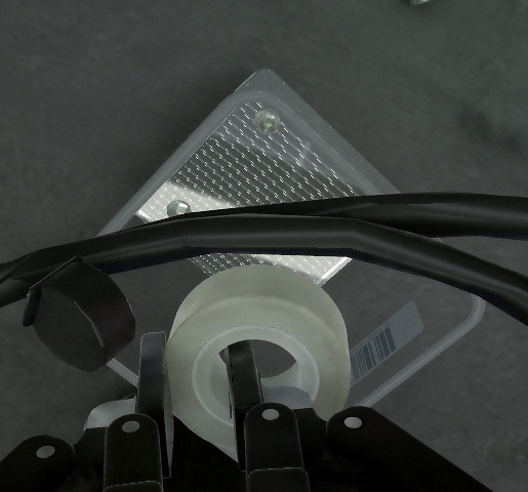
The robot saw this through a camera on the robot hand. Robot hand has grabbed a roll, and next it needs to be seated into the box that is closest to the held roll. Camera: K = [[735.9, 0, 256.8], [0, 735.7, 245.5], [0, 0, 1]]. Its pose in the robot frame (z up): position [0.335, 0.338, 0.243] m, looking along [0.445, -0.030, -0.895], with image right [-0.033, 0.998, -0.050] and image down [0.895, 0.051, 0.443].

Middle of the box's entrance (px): (261, 307)
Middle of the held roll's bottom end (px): (254, 343)
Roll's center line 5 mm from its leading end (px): (254, 352)
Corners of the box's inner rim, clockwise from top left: (252, 88), (486, 306), (267, 475), (43, 308)
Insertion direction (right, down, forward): [0.05, -0.44, 0.90]
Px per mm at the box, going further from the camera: 2.8
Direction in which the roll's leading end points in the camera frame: [0.05, -0.42, 0.91]
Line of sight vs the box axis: 31°
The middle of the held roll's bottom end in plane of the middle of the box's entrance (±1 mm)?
No
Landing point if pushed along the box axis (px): (255, 333)
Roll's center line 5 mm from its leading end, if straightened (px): (254, 352)
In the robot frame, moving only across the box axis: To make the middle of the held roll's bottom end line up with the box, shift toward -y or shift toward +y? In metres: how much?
+y, 0.001 m
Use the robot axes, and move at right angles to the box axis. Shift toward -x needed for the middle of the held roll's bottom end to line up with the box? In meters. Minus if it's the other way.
0.009
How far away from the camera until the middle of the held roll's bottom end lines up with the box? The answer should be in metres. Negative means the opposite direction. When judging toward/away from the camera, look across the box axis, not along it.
-0.009
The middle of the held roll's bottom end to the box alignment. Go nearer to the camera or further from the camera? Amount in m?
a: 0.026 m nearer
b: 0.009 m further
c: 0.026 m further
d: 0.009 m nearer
d
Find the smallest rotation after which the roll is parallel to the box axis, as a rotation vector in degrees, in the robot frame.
[0, 2, 0]
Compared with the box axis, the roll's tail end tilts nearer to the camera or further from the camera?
Nearer
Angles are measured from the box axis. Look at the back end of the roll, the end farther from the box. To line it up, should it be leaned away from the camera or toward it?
Away
